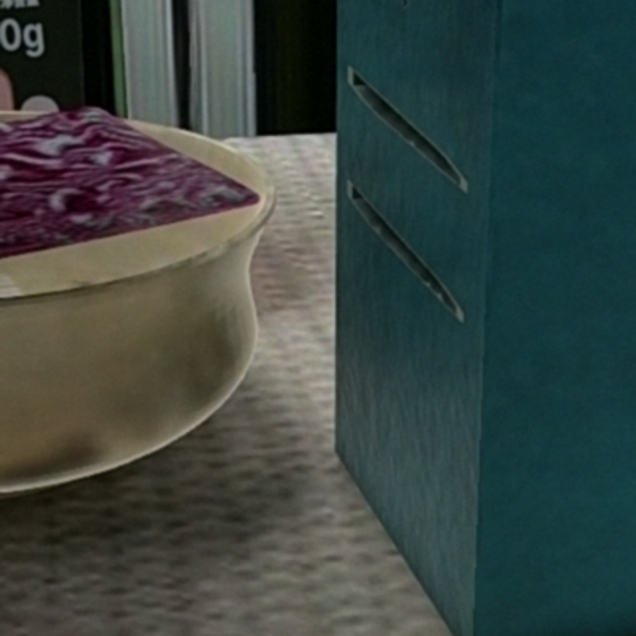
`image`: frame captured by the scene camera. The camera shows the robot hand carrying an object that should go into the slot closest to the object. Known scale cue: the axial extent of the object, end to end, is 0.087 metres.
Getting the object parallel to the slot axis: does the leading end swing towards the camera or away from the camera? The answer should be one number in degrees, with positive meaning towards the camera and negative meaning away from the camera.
+17
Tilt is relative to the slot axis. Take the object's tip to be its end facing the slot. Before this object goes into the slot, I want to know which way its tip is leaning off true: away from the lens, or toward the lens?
Away from the lens
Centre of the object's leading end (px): [176, 150]
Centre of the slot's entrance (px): [402, 127]
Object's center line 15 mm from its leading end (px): [93, 165]
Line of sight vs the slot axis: 73°
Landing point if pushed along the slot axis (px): [407, 132]
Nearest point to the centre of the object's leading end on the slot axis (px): [173, 144]
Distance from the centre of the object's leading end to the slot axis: 0.24 cm
